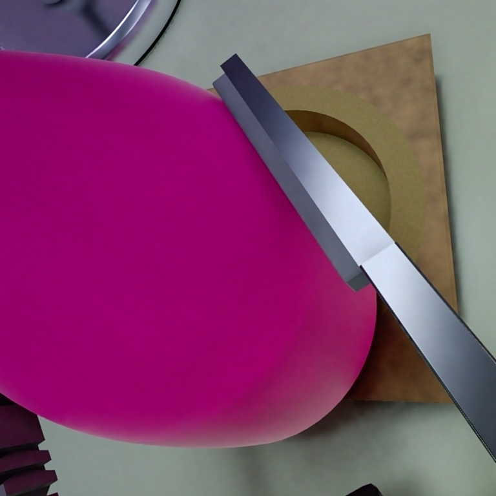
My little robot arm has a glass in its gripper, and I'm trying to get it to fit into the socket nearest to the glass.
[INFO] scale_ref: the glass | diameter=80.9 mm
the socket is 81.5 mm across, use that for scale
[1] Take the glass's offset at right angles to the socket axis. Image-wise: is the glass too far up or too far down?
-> Too far down
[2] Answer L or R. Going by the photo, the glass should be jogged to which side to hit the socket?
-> R
